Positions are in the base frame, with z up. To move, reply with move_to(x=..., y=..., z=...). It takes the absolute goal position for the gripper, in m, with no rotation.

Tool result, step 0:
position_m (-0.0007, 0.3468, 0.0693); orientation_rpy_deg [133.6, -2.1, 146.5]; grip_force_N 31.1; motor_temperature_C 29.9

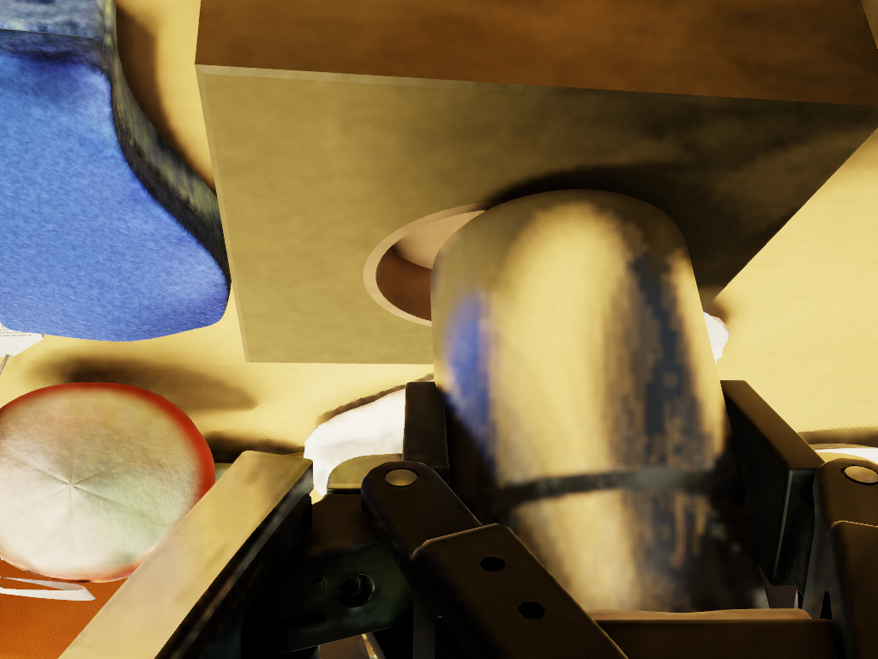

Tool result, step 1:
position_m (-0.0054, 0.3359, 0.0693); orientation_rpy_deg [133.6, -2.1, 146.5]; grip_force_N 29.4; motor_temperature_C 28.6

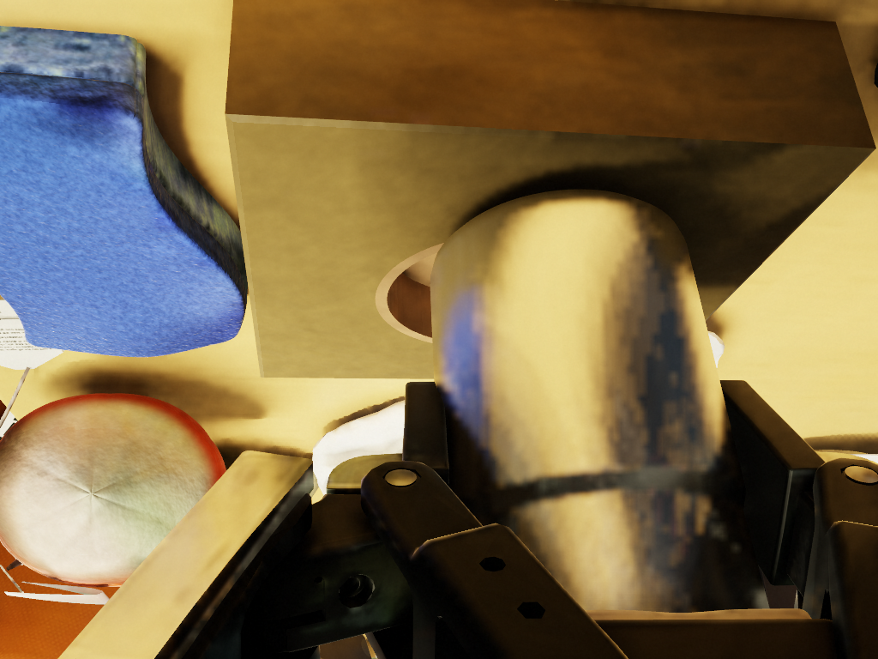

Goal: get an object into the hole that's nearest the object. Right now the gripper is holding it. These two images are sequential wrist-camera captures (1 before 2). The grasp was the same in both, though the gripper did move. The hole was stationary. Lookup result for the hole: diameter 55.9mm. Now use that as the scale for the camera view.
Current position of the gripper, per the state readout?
(-0.0054, 0.3359, 0.0693)
